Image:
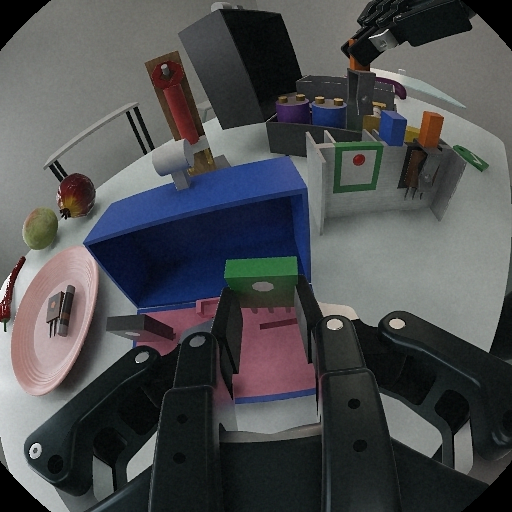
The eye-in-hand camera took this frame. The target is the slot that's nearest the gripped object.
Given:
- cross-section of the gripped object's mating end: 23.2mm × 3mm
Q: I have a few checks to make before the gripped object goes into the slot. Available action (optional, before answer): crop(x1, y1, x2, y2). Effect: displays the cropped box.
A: crop(220, 220, 330, 330)
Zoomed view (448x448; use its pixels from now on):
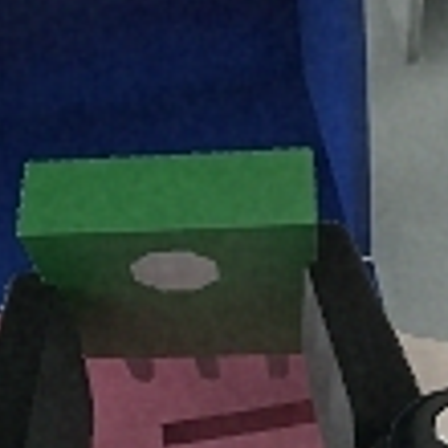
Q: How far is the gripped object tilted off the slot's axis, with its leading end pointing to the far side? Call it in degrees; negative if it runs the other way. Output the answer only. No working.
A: 2
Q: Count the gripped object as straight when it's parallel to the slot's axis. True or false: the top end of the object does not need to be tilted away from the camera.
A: False
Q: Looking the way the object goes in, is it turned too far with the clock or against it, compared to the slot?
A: With it
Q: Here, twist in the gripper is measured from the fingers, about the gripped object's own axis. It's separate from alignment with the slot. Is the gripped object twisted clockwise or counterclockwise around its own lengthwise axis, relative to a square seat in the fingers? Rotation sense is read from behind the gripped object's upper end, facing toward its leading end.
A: clockwise
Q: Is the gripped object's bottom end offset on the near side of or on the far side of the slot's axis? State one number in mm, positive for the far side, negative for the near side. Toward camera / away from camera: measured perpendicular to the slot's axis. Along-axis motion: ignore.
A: 5.8
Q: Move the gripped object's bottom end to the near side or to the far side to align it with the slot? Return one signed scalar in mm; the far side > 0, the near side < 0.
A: -5.8
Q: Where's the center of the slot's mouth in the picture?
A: (240, 423)
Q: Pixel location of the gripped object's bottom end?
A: (212, 378)
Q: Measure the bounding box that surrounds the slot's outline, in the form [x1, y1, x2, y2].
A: [162, 399, 319, 446]
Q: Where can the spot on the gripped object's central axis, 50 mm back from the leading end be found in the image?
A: (170, 211)
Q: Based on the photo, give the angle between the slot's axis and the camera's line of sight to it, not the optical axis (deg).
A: 19°
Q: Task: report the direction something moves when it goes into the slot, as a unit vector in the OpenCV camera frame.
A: [0.17, 0.58, 0.79]
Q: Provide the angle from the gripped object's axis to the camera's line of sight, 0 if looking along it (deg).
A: 21°
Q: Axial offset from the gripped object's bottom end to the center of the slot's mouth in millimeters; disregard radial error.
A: 6.8 mm
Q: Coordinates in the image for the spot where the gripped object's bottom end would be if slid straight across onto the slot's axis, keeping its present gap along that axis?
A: (237, 408)
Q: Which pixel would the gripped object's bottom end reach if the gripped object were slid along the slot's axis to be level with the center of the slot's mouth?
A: (217, 393)
